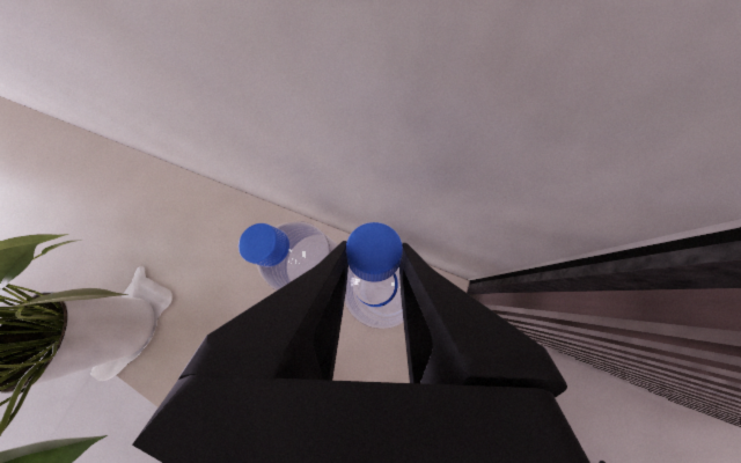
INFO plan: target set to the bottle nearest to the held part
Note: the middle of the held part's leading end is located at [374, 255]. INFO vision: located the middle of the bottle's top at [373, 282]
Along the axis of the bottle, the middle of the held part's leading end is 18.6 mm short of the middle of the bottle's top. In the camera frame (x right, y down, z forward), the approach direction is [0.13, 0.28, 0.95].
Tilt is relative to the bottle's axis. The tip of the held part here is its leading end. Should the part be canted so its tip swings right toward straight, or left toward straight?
Right
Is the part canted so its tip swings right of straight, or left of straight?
Left
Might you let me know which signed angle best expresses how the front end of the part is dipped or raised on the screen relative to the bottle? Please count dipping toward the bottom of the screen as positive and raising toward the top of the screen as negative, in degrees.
+12°
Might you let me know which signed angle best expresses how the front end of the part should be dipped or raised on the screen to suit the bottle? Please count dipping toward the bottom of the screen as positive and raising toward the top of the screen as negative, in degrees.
-12°
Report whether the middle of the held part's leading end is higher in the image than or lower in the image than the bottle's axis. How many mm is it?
Higher, 13.5 mm
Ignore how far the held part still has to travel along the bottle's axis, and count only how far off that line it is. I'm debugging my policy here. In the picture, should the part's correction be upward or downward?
Downward
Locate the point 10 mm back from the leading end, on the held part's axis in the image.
[374, 248]
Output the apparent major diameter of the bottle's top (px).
43 px
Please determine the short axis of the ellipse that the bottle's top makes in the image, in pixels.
41 px
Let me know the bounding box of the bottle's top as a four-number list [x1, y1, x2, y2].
[352, 261, 394, 304]
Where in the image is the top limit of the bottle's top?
[373, 261]
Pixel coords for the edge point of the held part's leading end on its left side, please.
[347, 254]
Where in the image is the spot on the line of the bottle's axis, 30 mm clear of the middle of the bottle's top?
[366, 279]
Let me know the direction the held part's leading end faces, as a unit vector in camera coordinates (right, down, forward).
[0.00, 0.47, 0.88]
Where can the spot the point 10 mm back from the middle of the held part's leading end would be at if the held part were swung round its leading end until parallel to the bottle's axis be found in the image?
[371, 252]
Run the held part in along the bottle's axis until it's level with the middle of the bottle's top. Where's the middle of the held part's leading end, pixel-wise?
[377, 260]
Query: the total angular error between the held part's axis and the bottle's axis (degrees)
14°
